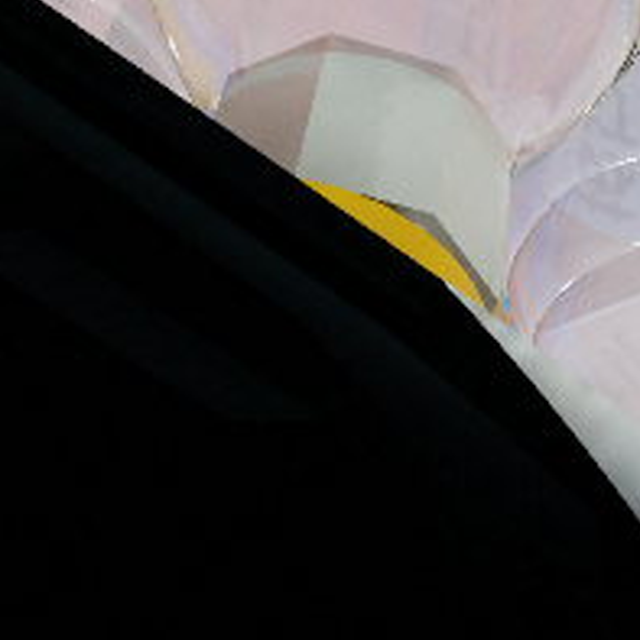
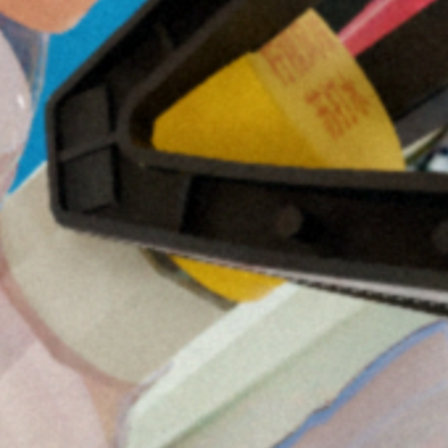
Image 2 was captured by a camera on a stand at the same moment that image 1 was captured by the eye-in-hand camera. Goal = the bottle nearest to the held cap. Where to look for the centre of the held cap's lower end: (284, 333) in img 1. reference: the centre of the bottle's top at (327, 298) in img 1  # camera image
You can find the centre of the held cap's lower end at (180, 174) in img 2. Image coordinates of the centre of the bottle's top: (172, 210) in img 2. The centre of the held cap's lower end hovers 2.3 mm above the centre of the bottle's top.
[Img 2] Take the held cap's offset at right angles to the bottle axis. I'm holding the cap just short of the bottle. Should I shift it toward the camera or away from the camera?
I should shift it toward the camera.
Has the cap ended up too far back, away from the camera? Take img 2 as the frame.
Yes
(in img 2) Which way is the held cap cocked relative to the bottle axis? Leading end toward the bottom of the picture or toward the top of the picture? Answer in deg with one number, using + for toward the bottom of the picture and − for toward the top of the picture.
-5.8
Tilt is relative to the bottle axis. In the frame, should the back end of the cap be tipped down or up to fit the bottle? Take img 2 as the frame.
up
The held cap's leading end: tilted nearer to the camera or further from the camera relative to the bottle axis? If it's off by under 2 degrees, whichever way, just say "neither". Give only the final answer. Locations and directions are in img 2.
neither
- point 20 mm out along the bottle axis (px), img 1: (276, 528)
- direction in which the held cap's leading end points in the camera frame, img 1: [0.20, -0.66, 0.73]
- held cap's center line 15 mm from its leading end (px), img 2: (290, 98)
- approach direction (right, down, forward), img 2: [-0.63, 0.63, 0.45]
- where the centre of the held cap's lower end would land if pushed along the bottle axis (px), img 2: (165, 187)
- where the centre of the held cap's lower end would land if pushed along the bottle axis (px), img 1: (290, 310)
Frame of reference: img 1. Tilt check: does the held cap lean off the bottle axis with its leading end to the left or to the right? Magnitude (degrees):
right, 1.4 degrees
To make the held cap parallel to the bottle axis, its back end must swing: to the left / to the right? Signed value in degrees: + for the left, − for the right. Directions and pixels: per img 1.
-1.4
